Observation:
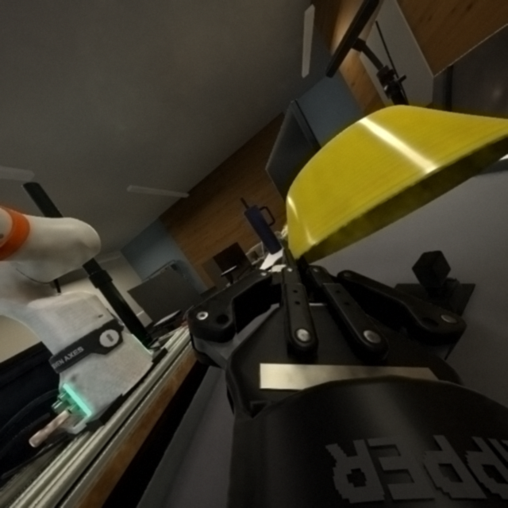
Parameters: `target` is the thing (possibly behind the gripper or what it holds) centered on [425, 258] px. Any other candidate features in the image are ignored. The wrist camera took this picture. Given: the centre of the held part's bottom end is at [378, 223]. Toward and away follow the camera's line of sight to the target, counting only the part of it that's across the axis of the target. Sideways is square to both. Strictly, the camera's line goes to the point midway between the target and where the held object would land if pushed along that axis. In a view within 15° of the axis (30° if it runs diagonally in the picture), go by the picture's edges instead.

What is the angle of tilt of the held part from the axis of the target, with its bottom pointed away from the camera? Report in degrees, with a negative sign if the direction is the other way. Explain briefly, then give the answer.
If it were straight, the held part would be seen about 75° from end-on
It's seen about 95° from end-on
Its upper end leans 95 - 75 = 20° away from the camera, so its bottom points towards the camera
Answer: -20
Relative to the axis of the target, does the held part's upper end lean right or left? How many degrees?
Left, 6 degrees
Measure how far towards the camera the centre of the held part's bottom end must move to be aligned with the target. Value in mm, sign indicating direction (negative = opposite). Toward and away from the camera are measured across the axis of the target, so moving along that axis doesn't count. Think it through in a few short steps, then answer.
Bottom at [378, 223], target at [425, 258]
Gap along the axis ≈ 54.7 mm
Pushed straight on, it lands at [407, 273]
Its miss has a component of 9.5 px towards the camera
Scale that way ≈ 0.54 px/mm
Offset = 9.5 / 0.54 = 17.6 mm
Answer: -17.6
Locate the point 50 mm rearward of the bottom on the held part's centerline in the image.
[347, 181]
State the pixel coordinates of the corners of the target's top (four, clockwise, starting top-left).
[422, 251], [441, 249], [429, 266], [410, 268]
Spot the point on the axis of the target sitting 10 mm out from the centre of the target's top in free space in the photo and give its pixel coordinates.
[420, 249]
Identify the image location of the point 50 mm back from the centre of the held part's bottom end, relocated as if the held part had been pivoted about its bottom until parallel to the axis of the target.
[351, 175]
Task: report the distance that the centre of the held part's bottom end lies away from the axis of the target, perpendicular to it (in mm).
25.1 mm
